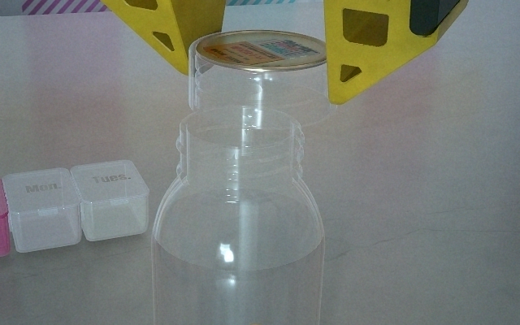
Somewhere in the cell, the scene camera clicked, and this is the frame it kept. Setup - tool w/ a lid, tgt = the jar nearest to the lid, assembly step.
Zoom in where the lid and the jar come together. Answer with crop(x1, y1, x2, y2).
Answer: crop(70, 0, 390, 320)
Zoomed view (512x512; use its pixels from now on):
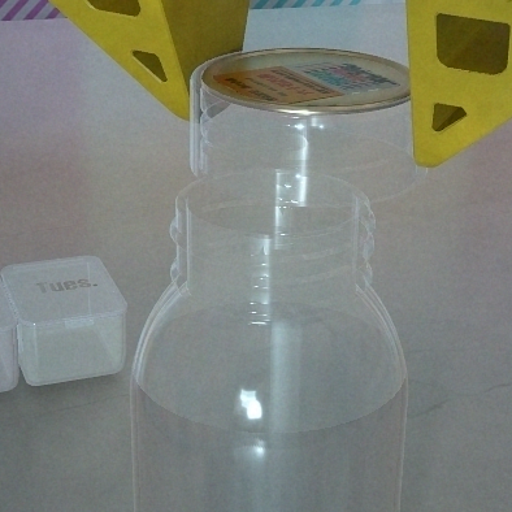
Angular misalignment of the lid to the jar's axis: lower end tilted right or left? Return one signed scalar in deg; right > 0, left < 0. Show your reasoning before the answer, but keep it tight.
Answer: Lower end at [308, 164]
10 mm back along its center line: [310, 106]
If it were straight, that would be at [310, 106]
The difference has a component of 0.0 px right
At about 6.21 px/mm, that's 0.0 / 6.21 = 0.0 mm
Its top leans asin(0.0 / 10) = 0° that way
Answer: 0
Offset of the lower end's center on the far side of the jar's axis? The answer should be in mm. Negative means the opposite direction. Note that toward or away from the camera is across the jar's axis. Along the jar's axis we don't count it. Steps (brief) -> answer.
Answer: Lower end at [308, 164], jar at [273, 199]
Gap along the axis ≈ 8.4 mm
Pushed straight on, it lands at [307, 212]
Its miss has a component of 11.7 px to the near side
Scale that way ≈ 2.16 px/mm
Offset = 11.7 / 2.16 = 5.4 mm
Answer: -5.4
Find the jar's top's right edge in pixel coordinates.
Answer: [371, 202]
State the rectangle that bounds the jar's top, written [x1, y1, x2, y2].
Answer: [175, 166, 370, 237]
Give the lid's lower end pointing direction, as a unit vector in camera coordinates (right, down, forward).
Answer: [-0.03, 0.91, 0.41]
